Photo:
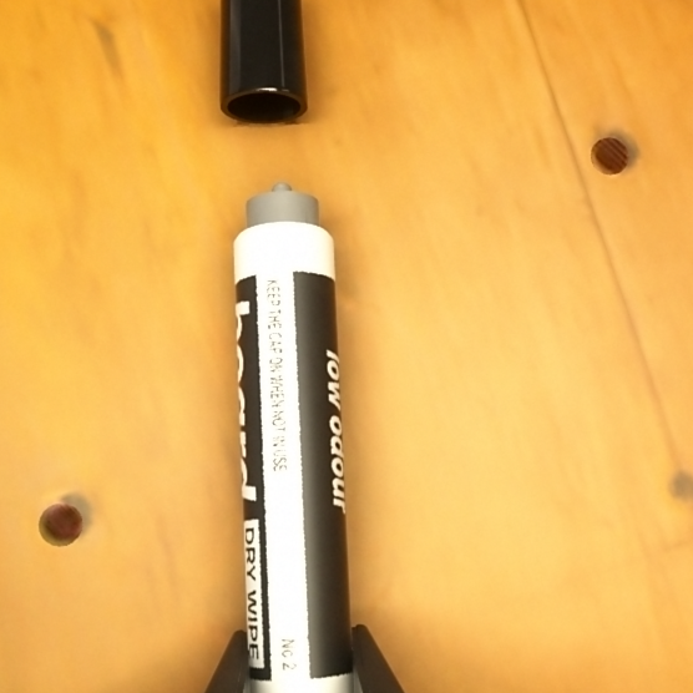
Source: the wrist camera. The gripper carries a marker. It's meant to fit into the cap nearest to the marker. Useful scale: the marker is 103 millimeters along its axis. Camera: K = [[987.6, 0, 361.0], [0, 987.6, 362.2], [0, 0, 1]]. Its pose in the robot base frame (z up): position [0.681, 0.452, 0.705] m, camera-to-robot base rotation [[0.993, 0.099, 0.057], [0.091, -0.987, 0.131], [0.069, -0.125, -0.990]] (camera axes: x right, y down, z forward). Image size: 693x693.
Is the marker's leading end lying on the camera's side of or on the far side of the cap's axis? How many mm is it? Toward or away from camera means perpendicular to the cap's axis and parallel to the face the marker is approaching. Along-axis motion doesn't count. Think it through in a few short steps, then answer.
Leading end at (281, 182), cap at (264, 107)
Gap along the axis ≈ 17.3 mm
Pushed straight in, it lands at (278, 92)
Its miss has a component of 15.3 px towards the camera
Scale that way ≈ 2.07 px/mm
Offset = 15.3 / 2.07 = 7.4 mm
So: Camera's side, 7.4 mm
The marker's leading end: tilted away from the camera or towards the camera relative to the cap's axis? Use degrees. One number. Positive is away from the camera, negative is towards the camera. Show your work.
If it were straight, the marker would be seen about 72° from end-on
It's seen about 68° from end-on
Its rear end leans 72 - 68 = 4° towards the camera, so its leading end points away from the camera
So: +4
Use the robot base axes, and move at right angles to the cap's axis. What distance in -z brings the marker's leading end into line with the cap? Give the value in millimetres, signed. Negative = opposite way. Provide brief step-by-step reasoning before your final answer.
Move right ≈ -2.8 mm, along [0.99, 0.13, -0.01]
Move away from the camera ≈ 7.4 mm, along [-0.01, 0.00, -1.00]
z: -2.8 × -0.01 + 7.4 × -1.0 = -7.4 mm
So: +7.4
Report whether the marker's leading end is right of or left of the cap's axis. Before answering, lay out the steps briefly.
Leading end at (281, 182), cap at (264, 107)
Gap along the axis ≈ 17.3 mm
Pushed straight in, it lands at (278, 92)
Its miss has a component of 14.8 px right
Scale that way ≈ 5.31 px/mm
Offset = 14.8 / 5.31 = 2.8 mm
So: Right
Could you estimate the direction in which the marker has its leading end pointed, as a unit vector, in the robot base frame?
[-0.14, 0.99, -0.08]
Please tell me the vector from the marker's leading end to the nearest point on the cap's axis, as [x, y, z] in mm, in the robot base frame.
[-2.8, -0.4, -7.4]
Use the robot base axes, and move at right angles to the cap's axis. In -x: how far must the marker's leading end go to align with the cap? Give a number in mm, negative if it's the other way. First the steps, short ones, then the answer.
Move right ≈ -2.8 mm, along [0.99, 0.13, -0.01]
Move away from the camera ≈ 7.4 mm, along [-0.01, 0.00, -1.00]
x: -2.8 × 0.99 + 7.4 × -0.01 = -2.8 mm
So: +2.8
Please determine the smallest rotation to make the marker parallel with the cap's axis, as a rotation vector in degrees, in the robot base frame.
[4, 1, -1]
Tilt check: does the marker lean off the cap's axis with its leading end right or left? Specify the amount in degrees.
0°
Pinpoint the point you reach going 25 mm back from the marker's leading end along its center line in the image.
(286, 314)
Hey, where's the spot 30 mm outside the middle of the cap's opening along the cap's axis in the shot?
(268, 259)
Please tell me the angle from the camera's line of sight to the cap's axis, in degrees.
68°
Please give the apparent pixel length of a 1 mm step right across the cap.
5.2
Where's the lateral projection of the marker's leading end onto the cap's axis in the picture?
(266, 194)
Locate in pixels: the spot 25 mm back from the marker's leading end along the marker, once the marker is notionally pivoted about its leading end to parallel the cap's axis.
(285, 316)
